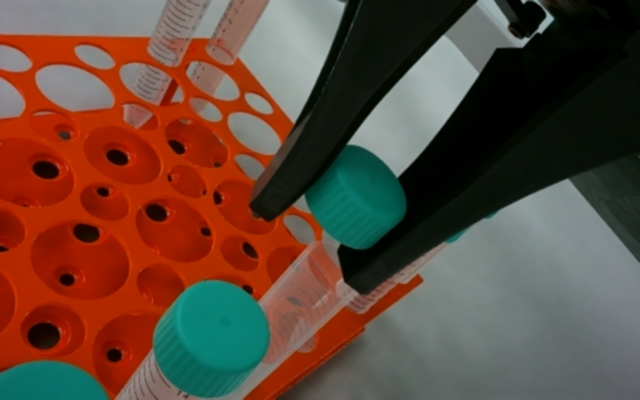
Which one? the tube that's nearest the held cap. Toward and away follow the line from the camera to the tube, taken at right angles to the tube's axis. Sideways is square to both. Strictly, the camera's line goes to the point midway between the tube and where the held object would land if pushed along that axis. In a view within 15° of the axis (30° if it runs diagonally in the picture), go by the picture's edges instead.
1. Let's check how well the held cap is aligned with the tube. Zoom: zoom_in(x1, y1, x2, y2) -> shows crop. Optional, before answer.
zoom_in(170, 130, 420, 380)
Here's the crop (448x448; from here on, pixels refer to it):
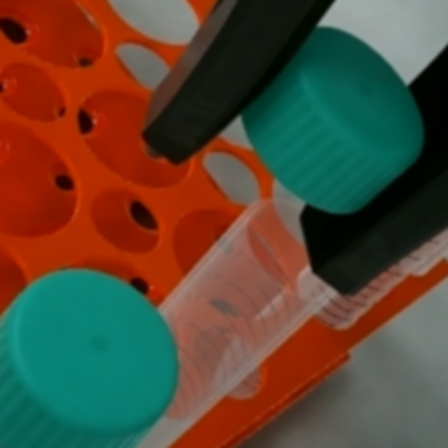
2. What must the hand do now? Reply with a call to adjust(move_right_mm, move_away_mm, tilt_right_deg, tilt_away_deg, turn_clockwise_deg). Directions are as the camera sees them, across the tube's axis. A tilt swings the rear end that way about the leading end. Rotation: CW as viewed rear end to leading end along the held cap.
adjust(8.3, 5.2, -6, -1, 0)
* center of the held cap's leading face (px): (307, 140)
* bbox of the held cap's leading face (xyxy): [238, 71, 372, 215]
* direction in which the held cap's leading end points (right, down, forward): [-0.61, 0.56, 0.57]
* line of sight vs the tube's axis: 51°
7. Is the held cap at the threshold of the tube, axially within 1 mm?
no
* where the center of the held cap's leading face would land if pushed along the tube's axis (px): (233, 223)
